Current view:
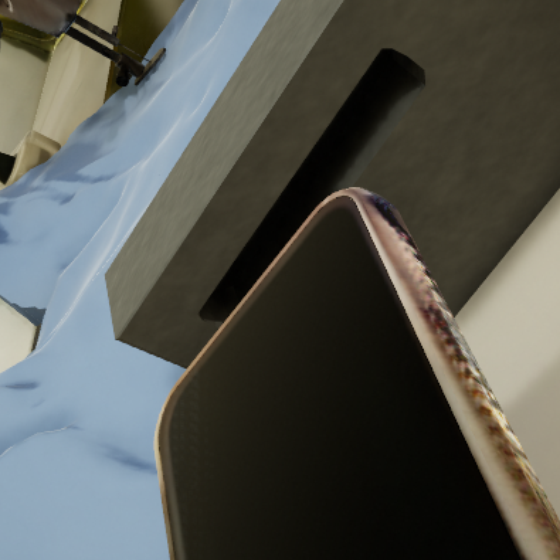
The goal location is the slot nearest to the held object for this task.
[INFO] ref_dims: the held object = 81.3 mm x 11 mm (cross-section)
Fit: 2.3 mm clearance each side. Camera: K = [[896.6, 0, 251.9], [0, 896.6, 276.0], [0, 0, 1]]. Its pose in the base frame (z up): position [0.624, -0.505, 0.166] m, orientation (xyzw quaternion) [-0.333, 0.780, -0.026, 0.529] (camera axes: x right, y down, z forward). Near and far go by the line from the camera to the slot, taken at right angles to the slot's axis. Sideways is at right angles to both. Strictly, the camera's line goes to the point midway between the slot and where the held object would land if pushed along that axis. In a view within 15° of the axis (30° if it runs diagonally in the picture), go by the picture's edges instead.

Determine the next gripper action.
Tilt the held object's back end 5 deg right and 4 deg to the near side, pivoting on its leading end. Shift the held object 22.8 mm right. Then push it straight in.
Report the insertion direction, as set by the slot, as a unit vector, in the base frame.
[1.00, 0.00, 0.00]
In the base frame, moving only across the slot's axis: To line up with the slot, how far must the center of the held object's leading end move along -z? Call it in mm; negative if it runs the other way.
+11.0
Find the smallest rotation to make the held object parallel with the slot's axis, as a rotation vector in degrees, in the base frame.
[0, 1, 7]
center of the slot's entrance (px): [309, 201]
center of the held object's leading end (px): [257, 305]
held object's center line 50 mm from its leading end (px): [305, 470]
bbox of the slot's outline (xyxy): [198, 51, 425, 329]
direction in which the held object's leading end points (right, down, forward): [-0.17, -0.59, 0.79]
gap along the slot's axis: 29.7 mm
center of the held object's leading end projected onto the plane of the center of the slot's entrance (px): [231, 245]
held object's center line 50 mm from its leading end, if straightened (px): [318, 447]
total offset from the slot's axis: 22.8 mm
